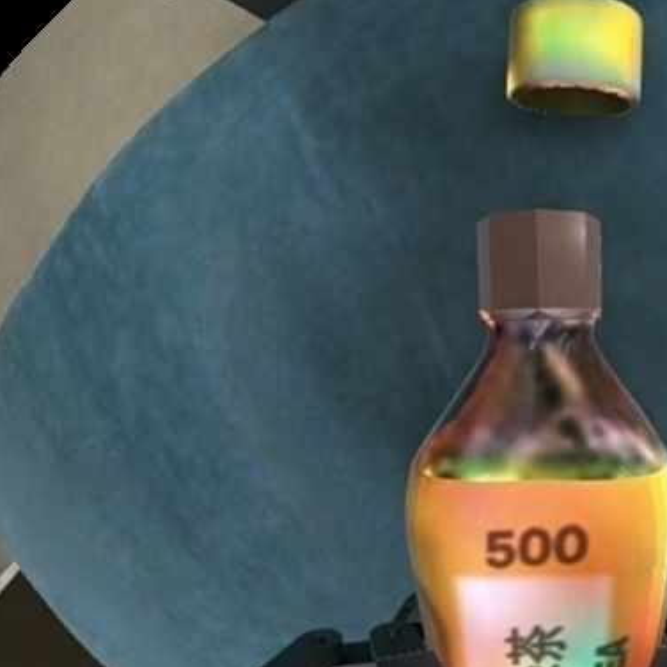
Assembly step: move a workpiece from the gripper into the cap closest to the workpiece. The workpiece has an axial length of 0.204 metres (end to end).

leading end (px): (538, 220)
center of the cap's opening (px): (573, 102)
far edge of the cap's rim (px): (571, 115)
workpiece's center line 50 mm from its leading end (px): (542, 431)
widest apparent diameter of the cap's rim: 116 px
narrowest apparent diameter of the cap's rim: 29 px
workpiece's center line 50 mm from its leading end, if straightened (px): (529, 421)
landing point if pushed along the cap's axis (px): (544, 83)
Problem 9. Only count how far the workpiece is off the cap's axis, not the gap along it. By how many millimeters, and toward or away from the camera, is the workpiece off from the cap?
15.9 mm toward the camera.
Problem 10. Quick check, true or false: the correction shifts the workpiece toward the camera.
False
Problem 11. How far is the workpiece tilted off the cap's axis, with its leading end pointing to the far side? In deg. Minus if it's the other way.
9
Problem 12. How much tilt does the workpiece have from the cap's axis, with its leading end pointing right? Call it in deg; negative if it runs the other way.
-4
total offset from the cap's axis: 17.3 mm
